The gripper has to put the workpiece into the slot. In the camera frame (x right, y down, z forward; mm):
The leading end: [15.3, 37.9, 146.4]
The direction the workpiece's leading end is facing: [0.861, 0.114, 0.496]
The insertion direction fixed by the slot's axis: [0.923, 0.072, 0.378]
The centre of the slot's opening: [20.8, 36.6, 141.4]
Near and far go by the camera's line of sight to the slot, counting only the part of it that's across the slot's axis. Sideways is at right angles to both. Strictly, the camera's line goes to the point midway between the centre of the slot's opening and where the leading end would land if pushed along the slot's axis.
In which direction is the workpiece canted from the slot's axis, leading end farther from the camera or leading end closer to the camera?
Farther
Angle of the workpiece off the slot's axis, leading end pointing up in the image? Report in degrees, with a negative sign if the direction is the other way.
-1
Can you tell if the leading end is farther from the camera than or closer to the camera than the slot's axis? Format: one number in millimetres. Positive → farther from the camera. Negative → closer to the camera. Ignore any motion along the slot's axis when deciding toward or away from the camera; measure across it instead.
6.9
